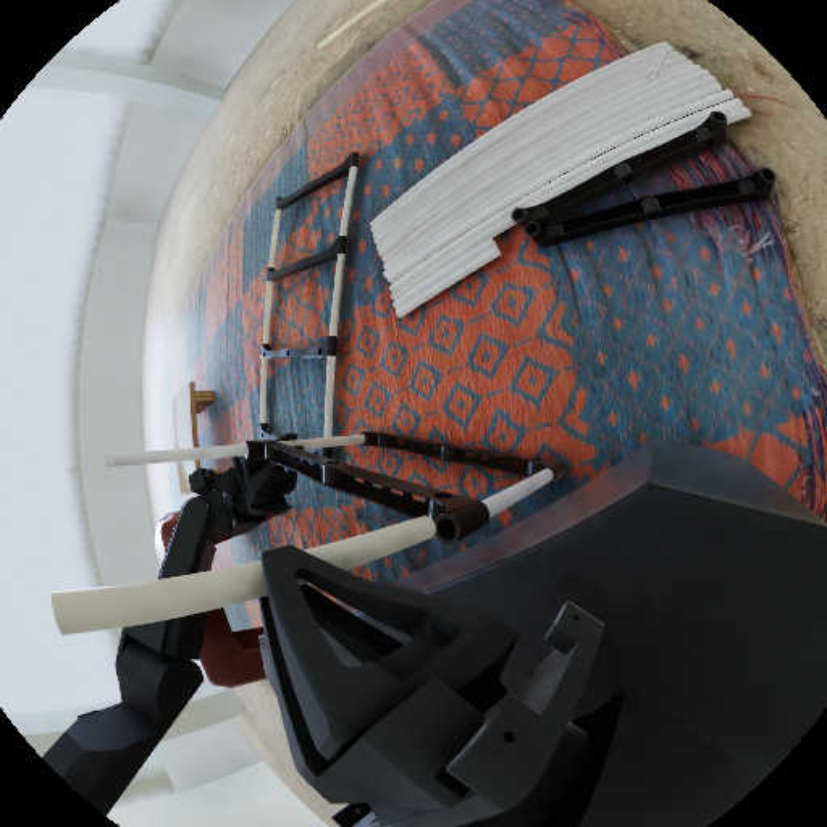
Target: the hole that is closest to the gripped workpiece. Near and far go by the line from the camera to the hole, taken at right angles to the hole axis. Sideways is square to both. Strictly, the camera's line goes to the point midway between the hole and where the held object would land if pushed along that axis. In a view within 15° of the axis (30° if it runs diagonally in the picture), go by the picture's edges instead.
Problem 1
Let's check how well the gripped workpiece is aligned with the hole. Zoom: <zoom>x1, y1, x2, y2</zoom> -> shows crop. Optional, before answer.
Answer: <zoom>340, 440, 510, 610</zoom>
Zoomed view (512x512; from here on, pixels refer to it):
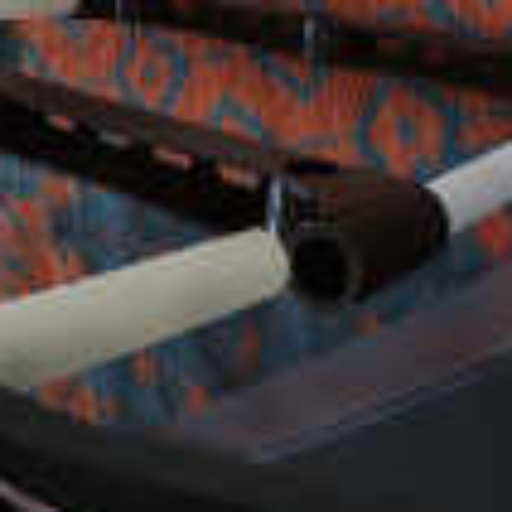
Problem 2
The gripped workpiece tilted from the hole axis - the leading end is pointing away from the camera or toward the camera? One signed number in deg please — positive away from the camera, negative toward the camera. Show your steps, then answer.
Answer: If it were straight, the gripped workpiece would be seen about 43° from end-on
It's seen about 40° from end-on
Its rear end leans 43 - 40 = 3° toward the camera, so its leading end points away from the camera
=> 3
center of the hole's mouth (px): [321, 269]
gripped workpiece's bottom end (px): [259, 262]
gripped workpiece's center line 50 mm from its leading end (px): [61, 331]
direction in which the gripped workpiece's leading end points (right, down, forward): [0.63, 0.03, 0.78]
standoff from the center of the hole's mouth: 14.0 mm
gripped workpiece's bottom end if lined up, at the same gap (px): [277, 290]
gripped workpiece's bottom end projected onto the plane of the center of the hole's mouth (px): [304, 243]
